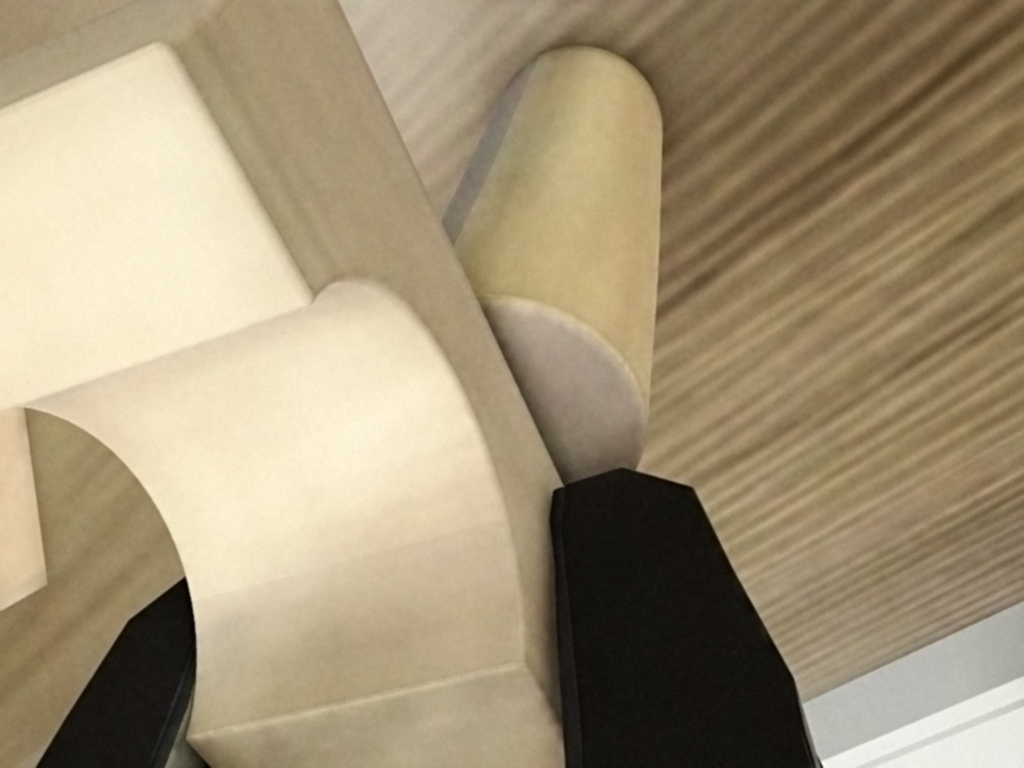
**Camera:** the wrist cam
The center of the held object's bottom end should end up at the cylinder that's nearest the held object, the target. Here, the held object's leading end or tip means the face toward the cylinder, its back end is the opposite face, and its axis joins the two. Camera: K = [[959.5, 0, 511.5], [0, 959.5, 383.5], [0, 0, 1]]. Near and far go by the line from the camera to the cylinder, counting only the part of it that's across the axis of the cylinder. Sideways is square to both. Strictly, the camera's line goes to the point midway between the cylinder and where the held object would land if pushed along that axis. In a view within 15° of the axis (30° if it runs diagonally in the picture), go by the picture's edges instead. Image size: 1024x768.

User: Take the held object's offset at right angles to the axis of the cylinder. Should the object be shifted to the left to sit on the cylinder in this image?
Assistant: No
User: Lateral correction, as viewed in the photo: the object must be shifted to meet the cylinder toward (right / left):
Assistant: Right
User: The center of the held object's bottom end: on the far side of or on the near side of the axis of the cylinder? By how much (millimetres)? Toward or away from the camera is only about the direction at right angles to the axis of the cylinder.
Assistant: 6.3 mm to the near side
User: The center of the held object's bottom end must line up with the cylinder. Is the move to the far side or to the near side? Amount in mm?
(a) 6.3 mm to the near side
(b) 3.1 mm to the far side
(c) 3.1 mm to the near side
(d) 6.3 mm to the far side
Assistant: d
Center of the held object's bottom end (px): [326, 333]
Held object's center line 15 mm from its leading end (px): [287, 433]
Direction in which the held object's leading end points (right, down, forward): [0.04, -0.56, 0.82]
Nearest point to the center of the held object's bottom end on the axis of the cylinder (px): [491, 455]
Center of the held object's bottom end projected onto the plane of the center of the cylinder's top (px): [338, 312]
